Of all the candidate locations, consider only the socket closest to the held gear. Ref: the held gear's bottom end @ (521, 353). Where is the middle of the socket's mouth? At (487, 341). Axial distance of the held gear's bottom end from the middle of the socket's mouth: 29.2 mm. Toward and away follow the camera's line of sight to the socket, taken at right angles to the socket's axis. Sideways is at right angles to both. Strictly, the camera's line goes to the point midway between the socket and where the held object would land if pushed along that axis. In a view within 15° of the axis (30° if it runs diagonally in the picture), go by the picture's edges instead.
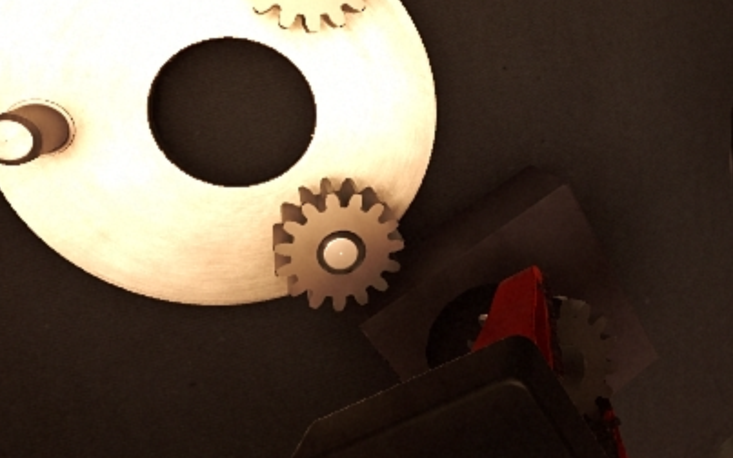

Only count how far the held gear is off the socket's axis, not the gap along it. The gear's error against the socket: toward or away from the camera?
Toward
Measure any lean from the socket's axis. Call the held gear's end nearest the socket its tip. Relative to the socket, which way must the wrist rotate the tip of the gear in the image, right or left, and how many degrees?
Right, 16 degrees
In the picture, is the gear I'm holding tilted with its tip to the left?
Yes
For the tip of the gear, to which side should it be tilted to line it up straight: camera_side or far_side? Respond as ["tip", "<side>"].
["tip", "camera_side"]
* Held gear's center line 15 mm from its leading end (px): (546, 363)
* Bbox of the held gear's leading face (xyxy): [464, 290, 572, 419]
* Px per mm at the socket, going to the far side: 2.3
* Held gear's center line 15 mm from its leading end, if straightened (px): (538, 375)
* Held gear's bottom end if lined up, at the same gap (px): (514, 379)
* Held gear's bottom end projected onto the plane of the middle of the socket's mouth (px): (493, 318)
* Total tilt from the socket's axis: 17 degrees
